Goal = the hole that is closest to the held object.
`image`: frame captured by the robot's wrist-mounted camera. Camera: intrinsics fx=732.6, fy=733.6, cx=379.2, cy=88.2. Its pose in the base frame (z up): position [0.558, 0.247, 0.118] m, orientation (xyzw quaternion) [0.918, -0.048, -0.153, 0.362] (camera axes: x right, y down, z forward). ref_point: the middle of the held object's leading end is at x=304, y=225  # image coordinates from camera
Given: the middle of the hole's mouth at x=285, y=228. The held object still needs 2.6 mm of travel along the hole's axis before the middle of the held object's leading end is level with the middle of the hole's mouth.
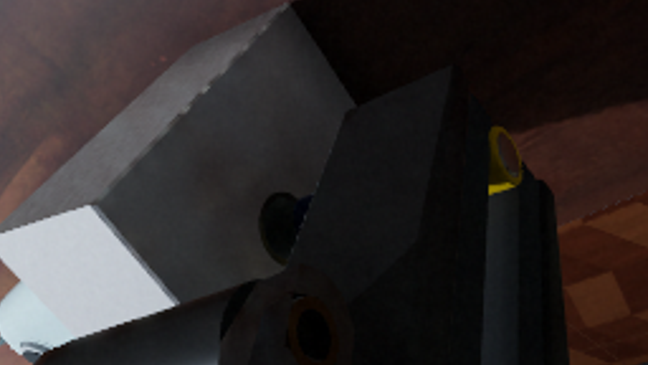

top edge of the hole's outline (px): x=279, y=198
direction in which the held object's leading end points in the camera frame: [-0.81, 0.35, 0.48]
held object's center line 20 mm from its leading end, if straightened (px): x=387, y=205
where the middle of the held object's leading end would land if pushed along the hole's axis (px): x=294, y=227

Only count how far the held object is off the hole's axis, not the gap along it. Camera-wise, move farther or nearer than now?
Nearer

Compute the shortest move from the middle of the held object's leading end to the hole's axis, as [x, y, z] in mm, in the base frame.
[-0.7, 1.6, 1.5]

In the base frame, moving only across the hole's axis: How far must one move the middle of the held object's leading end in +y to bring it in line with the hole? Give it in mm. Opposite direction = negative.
+1.6

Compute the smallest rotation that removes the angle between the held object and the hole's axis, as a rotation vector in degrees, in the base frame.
[2, -5, -1]

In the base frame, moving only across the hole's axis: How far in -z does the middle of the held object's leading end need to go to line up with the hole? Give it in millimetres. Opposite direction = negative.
-1.5

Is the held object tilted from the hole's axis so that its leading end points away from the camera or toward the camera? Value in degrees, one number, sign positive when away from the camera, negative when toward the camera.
-4

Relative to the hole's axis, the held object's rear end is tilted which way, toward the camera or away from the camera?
away
